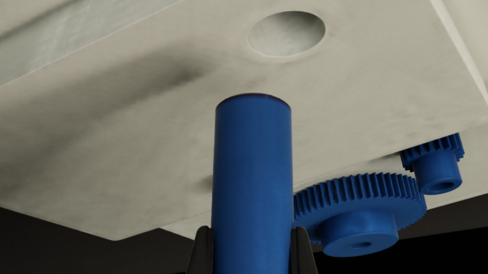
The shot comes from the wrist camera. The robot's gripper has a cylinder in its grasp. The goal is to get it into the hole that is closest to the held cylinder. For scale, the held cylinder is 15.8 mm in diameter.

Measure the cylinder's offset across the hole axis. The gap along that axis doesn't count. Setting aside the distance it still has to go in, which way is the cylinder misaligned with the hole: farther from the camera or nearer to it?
Nearer
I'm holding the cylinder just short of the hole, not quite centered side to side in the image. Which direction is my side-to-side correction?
Rightward.
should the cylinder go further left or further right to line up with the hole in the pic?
further right
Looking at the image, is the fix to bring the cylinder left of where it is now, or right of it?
The fix is to bring it right.
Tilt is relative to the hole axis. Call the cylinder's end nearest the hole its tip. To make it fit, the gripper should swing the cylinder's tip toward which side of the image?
Left
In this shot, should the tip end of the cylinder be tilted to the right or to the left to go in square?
It should be tilted to the left.
